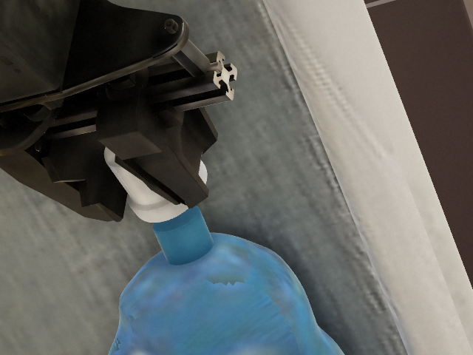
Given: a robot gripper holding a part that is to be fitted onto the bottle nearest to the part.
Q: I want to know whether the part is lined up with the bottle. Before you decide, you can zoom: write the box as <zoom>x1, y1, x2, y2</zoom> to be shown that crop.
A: <zoom>110, 100, 250, 240</zoom>
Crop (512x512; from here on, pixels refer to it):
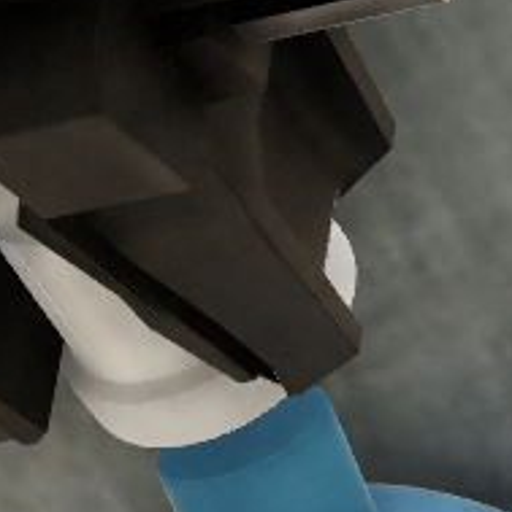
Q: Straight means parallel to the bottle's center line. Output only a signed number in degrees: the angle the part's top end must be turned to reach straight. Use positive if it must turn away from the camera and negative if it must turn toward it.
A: 14
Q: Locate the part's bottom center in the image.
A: (224, 331)
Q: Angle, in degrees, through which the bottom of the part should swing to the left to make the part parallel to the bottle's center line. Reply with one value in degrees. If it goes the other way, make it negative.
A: +12
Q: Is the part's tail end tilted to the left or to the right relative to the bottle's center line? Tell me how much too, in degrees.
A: 12° left
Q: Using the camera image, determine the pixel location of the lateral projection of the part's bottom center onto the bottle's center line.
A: (205, 348)
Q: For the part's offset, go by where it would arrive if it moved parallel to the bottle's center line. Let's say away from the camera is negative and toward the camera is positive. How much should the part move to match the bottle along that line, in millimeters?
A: +2 mm
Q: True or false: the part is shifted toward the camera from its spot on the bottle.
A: False
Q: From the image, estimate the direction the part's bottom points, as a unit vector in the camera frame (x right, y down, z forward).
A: [0.47, 0.64, 0.61]
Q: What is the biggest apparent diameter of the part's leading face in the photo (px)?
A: 307
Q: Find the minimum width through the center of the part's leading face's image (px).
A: 182
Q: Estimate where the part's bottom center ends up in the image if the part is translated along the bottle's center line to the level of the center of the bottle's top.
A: (259, 411)
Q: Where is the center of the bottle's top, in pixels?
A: (240, 428)
